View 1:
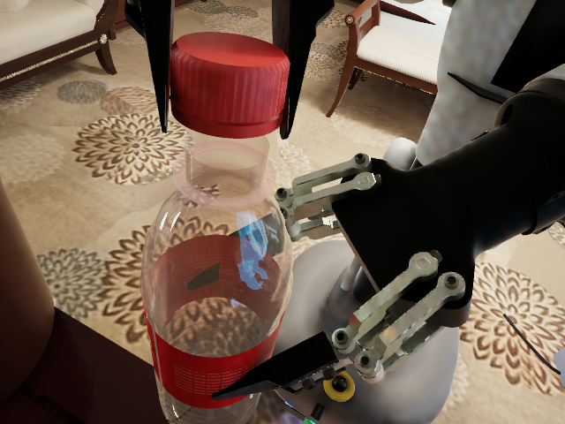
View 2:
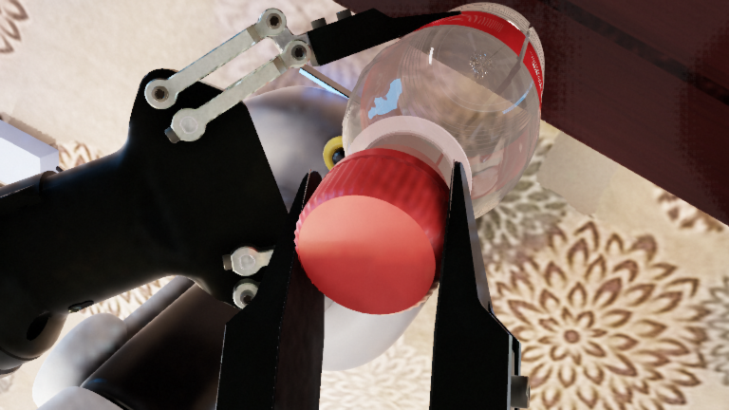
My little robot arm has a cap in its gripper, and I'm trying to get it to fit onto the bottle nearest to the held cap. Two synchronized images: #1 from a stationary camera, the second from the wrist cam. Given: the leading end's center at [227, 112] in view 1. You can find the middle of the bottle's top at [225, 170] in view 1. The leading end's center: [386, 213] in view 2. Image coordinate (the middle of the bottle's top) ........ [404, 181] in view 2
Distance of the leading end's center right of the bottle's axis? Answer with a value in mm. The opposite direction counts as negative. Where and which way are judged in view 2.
0.8
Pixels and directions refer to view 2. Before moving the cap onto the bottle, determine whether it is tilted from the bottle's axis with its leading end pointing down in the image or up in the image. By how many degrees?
7° up
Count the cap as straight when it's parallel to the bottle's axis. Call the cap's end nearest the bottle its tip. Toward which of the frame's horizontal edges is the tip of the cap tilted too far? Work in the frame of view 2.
Toward the top edge
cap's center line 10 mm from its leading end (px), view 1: [230, 77]
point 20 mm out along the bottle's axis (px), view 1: [230, 115]
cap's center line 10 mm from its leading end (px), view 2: [374, 237]
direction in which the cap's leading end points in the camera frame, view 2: [0.27, -0.48, 0.84]
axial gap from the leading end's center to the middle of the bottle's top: 20.9 mm
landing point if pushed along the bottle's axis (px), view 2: [407, 181]
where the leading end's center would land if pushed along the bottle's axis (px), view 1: [223, 170]
